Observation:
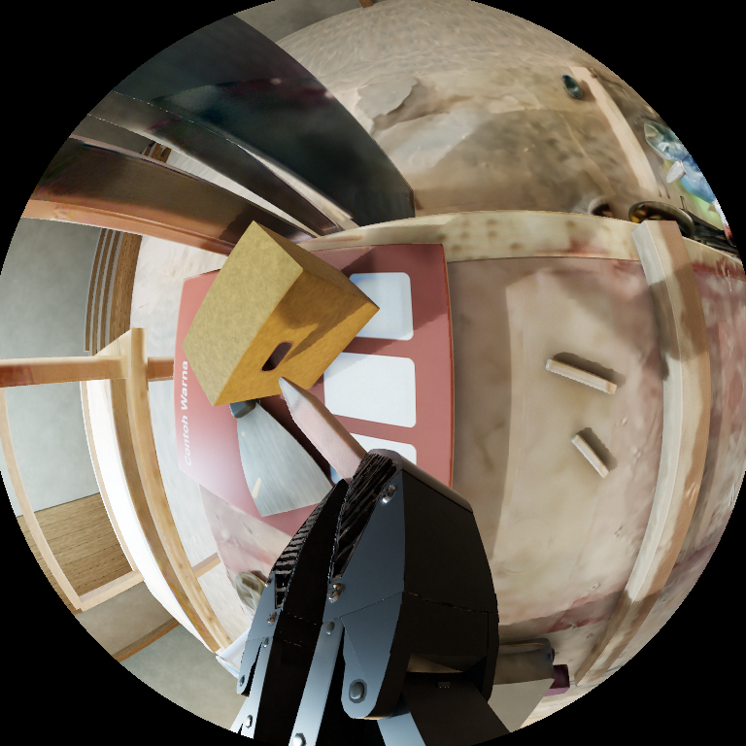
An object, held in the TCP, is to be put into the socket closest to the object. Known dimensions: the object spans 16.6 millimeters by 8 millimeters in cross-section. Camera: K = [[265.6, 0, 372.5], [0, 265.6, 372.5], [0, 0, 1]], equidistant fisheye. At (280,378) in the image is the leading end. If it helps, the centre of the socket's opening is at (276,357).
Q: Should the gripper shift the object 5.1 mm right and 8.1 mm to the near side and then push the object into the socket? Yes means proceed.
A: No. Tilt the object's rear end 6° to the far side, pivoting on its leading end. Then make that move, and guide it straight in.

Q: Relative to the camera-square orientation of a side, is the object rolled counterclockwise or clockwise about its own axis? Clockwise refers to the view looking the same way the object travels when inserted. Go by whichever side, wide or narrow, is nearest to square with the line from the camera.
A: counterclockwise

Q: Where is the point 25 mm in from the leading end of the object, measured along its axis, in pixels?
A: (309,413)

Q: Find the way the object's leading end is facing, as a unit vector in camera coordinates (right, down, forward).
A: [-0.68, -0.67, 0.29]

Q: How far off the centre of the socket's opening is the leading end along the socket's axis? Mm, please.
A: 6.7 mm

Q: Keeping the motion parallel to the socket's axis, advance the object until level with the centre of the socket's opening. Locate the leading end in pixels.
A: (273,368)

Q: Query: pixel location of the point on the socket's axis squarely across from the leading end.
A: (284,366)

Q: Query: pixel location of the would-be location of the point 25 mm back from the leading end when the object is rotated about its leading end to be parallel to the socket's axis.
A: (309,415)
